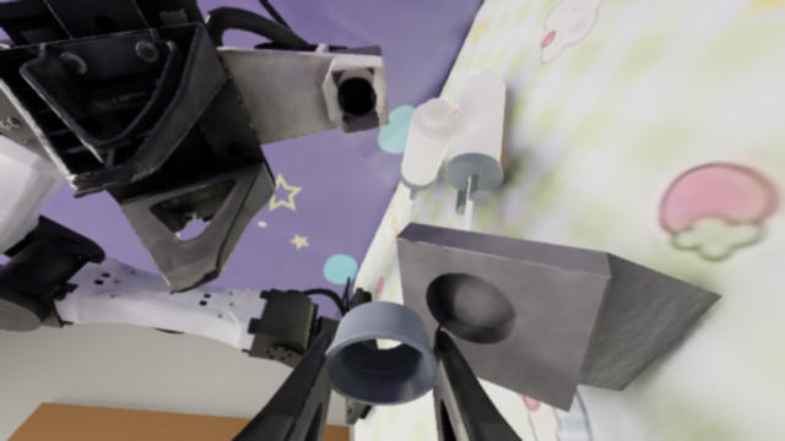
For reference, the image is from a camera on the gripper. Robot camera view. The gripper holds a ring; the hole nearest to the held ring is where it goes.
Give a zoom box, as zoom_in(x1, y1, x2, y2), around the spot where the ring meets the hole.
zoom_in(280, 141, 580, 441)
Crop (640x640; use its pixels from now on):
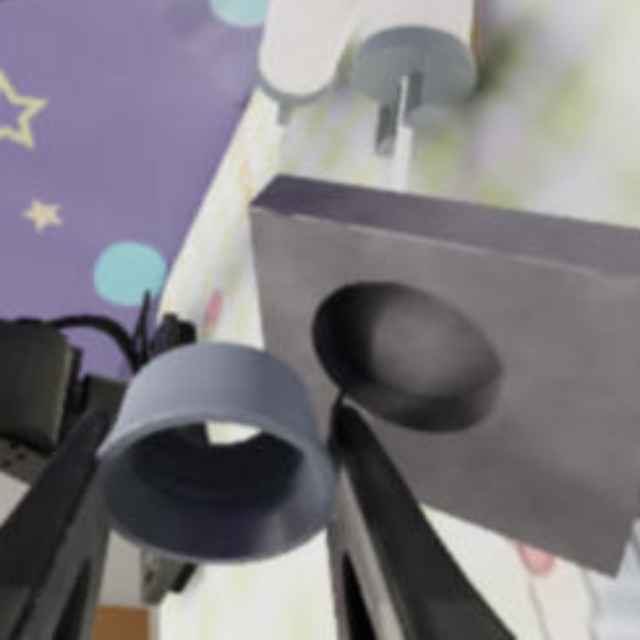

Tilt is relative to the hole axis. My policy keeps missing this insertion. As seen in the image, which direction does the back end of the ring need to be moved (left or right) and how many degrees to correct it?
Left, 26 degrees

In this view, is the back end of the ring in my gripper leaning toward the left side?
No

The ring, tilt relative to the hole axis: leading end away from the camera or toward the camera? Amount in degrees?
away, 8 deg

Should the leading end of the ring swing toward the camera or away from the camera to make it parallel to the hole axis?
toward
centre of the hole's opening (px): (400, 360)
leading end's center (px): (219, 407)
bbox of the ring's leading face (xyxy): [125, 339, 312, 466]
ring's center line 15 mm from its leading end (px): (214, 495)
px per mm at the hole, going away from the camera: 3.9
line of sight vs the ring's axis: 51 deg
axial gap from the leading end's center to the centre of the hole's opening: 24.4 mm
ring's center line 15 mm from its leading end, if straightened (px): (168, 484)
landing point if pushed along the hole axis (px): (281, 314)
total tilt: 27 deg
